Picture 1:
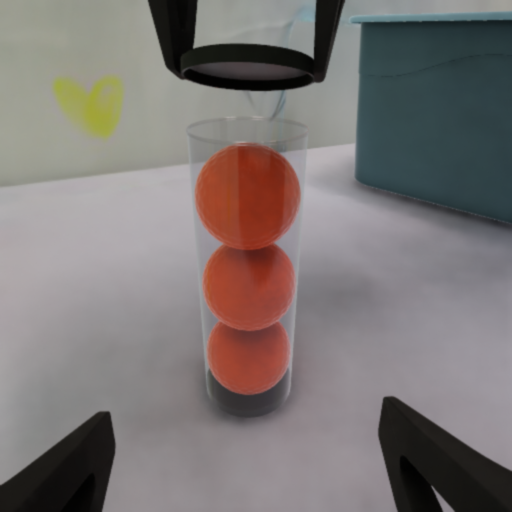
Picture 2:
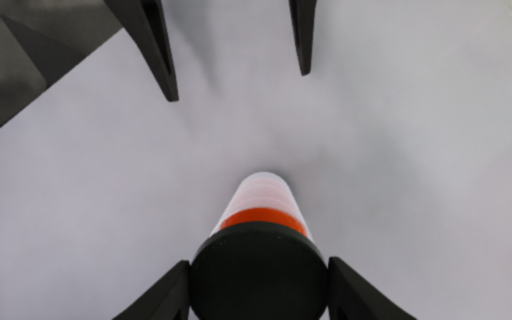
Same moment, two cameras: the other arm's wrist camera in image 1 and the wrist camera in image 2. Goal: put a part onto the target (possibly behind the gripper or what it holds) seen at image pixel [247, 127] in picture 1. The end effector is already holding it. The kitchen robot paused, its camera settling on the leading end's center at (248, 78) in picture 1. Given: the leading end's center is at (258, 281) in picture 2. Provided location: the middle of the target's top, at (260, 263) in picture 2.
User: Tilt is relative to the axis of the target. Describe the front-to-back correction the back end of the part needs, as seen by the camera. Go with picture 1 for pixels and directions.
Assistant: Leaning toward the camera

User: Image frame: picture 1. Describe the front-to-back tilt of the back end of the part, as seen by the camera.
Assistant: Leaning away from the camera

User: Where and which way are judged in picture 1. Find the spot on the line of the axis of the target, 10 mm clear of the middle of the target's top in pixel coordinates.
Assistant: (247, 98)

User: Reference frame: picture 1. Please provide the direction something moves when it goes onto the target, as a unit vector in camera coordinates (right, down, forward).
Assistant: [-0.01, 0.87, 0.49]

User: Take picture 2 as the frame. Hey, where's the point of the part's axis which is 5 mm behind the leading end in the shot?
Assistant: (258, 292)

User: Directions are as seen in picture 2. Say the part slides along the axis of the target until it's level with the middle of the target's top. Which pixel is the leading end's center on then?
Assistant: (259, 262)

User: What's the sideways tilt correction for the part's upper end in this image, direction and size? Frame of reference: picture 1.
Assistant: Left, 2°

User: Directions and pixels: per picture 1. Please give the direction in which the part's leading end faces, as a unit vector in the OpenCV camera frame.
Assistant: [-0.04, 0.97, 0.23]

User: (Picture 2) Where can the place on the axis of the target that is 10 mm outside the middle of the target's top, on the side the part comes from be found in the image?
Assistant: (260, 274)

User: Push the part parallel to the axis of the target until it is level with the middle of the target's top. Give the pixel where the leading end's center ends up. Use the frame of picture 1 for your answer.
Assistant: (248, 127)

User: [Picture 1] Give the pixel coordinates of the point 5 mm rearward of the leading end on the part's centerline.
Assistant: (249, 63)

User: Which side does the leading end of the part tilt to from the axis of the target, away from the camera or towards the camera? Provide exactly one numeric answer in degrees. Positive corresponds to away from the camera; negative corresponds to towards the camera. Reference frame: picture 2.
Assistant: -16
